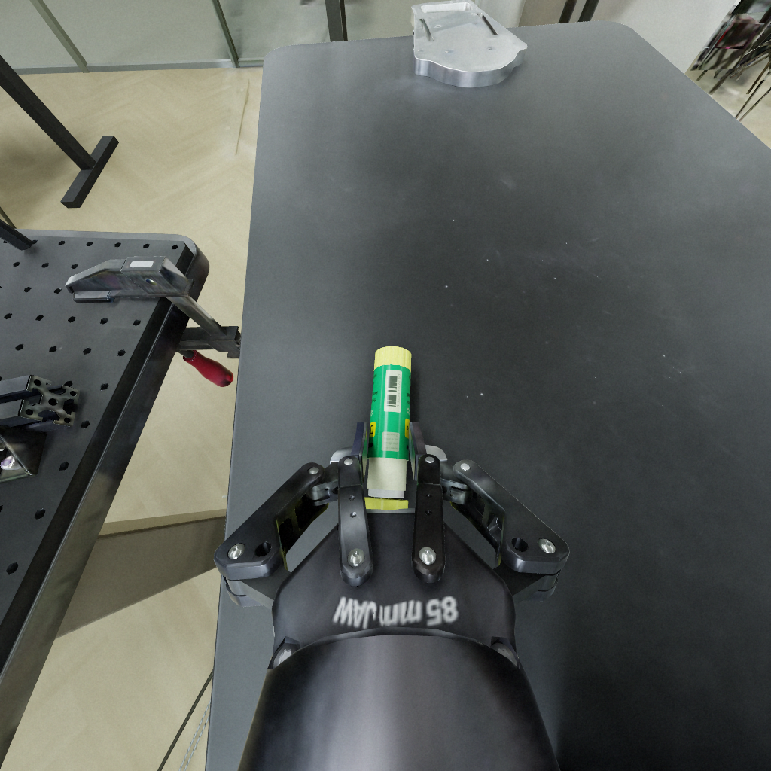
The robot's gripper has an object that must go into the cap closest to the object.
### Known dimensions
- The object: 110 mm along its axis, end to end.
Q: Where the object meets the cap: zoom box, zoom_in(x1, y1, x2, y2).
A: zoom_in(330, 330, 510, 510)
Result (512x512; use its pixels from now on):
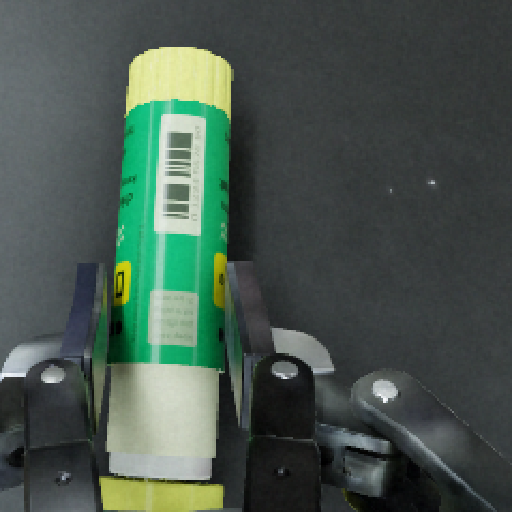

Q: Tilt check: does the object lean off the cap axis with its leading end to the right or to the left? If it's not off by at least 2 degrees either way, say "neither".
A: neither

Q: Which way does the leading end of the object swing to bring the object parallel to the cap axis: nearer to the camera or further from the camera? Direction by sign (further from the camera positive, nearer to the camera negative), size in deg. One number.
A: -2

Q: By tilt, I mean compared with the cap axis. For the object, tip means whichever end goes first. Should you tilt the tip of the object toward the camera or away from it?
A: toward

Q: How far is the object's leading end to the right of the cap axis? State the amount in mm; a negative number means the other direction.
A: -0.3

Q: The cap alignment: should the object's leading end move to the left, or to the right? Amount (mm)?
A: 0.3 mm right
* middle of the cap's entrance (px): (160, 481)
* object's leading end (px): (159, 475)
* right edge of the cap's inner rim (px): (217, 485)
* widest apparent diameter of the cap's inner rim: 111 px
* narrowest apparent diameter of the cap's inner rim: 3 px
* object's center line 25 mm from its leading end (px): (165, 369)
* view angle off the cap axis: 89 degrees
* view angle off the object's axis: 87 degrees
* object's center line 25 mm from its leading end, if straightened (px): (166, 369)
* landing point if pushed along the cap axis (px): (159, 481)
